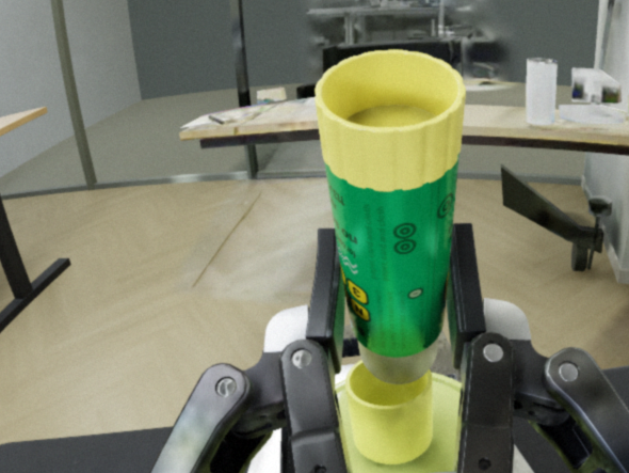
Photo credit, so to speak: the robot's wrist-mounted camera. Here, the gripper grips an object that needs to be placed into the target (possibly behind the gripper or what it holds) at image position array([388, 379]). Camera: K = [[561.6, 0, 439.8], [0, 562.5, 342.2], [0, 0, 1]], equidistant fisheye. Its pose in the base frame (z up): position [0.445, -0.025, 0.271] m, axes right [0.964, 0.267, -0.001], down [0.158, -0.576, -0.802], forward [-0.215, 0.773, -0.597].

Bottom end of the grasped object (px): (398, 353)
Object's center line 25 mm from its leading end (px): (397, 315)
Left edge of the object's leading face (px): (363, 356)
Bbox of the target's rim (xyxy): [349, 354, 428, 405]
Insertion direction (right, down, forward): [0.00, 0.80, 0.60]
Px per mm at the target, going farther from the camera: 1.8
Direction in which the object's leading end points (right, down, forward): [-0.04, 0.50, 0.86]
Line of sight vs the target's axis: 50 deg
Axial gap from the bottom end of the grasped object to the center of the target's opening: 6.7 mm
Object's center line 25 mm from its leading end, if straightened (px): (395, 293)
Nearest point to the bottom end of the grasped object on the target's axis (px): (387, 364)
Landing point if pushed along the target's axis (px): (399, 368)
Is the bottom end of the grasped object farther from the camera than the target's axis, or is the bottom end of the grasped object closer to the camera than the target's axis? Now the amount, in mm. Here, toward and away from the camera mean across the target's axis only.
5.5 mm farther
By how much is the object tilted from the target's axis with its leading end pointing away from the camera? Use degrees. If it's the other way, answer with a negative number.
23
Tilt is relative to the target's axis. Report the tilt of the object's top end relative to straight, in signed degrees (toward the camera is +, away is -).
+23°
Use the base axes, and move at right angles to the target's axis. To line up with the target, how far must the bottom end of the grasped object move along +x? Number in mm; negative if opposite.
-1.9
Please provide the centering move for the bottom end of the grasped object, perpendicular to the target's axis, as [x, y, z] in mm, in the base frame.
[-1.9, -6.6, 0.0]
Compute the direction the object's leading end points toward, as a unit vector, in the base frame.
[-0.15, 0.37, -0.92]
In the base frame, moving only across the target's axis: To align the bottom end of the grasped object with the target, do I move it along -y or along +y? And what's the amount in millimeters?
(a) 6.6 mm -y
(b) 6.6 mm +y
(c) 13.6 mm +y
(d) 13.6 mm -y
a
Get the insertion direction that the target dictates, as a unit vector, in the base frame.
[0.00, 0.00, -1.00]
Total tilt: 23 deg
